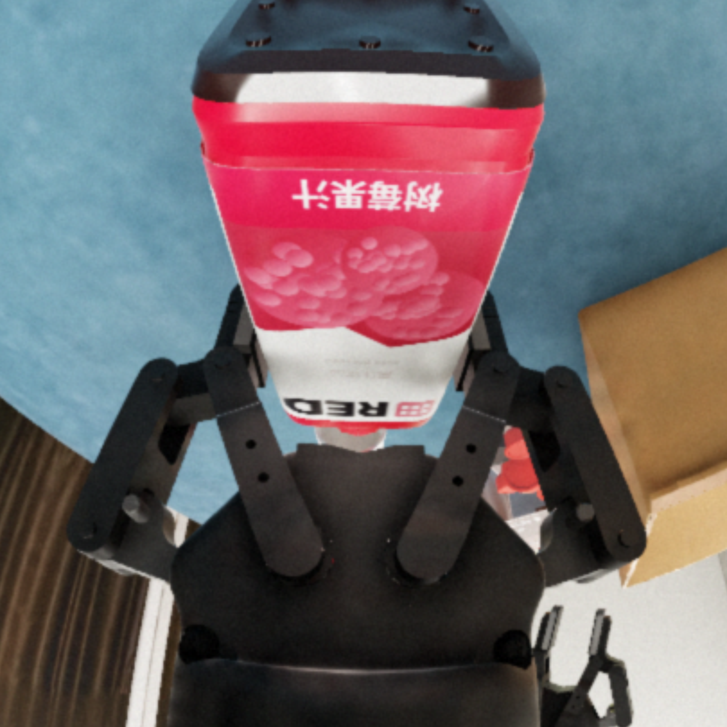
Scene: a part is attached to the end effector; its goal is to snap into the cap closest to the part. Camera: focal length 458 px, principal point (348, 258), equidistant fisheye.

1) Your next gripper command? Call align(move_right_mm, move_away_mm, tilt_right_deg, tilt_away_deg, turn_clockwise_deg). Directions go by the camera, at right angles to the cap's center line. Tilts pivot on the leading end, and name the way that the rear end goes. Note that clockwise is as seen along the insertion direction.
align(-4.0, 0.0, 0, 11, 0)
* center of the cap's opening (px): (350, 424)
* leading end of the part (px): (358, 404)
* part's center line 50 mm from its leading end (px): (360, 359)
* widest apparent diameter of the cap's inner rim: 66 px
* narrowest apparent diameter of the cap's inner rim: 55 px
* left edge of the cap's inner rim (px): (317, 423)
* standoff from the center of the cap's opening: 20.0 mm
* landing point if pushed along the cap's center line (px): (358, 424)
